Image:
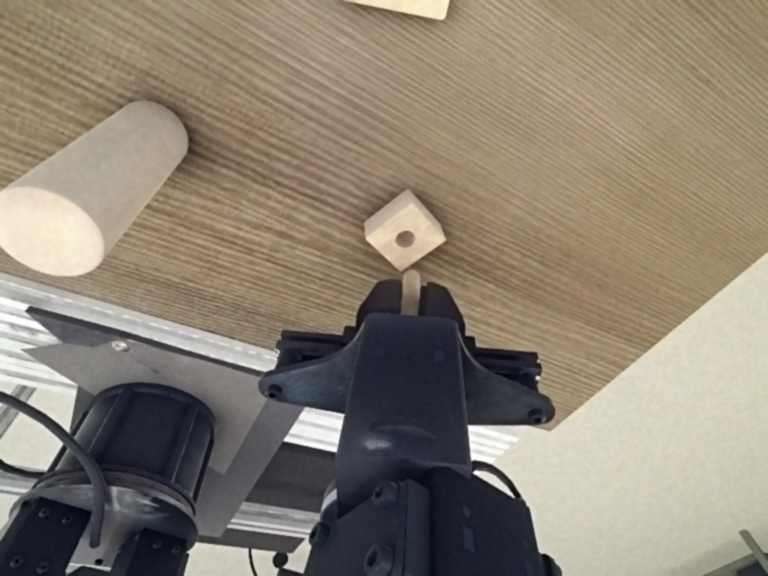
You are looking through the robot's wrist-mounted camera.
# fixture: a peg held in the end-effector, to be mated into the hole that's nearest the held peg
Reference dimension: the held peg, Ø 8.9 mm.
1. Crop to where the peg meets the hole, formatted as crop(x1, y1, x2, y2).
crop(350, 190, 470, 310)
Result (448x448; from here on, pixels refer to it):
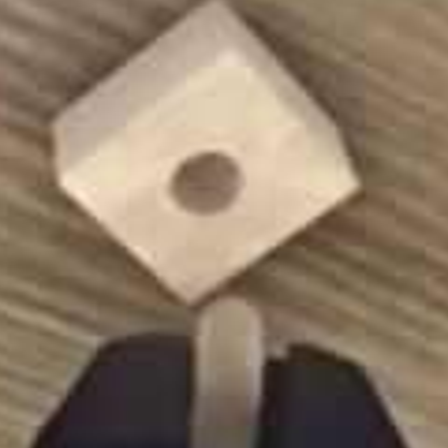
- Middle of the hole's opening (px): (207, 185)
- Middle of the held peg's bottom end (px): (230, 323)
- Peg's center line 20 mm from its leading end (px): (225, 400)
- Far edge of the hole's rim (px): (214, 215)
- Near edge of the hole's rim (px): (200, 155)
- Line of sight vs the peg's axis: 30°
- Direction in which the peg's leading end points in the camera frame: [0.09, -0.52, 0.85]
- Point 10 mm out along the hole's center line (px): (217, 225)
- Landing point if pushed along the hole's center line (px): (226, 306)
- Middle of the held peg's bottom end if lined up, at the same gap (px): (211, 202)
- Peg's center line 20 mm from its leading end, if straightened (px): (251, 412)
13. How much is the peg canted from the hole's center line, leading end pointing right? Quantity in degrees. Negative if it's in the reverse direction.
8
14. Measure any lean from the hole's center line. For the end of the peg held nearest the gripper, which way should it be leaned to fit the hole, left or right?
right
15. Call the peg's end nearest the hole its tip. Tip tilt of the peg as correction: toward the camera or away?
As correction, the tip should be tilted 8° toward the camera.
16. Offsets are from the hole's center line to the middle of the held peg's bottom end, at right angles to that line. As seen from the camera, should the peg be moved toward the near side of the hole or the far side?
near
